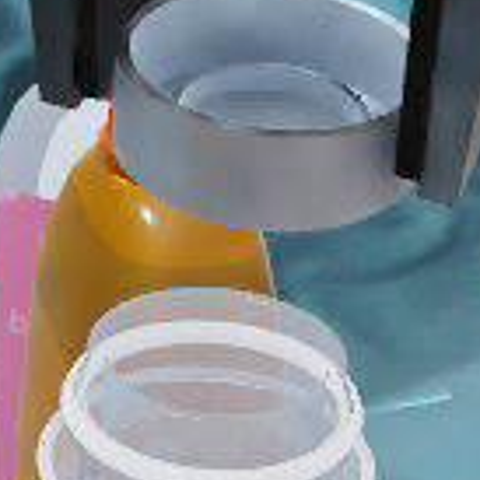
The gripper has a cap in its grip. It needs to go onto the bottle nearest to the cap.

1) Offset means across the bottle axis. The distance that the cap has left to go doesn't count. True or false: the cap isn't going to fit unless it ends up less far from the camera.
True

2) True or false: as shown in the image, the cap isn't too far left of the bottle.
True

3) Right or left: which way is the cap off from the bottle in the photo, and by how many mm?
Right, 3 mm

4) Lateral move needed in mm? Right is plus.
-3 mm

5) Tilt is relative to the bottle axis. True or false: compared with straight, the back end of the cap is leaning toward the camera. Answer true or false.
true
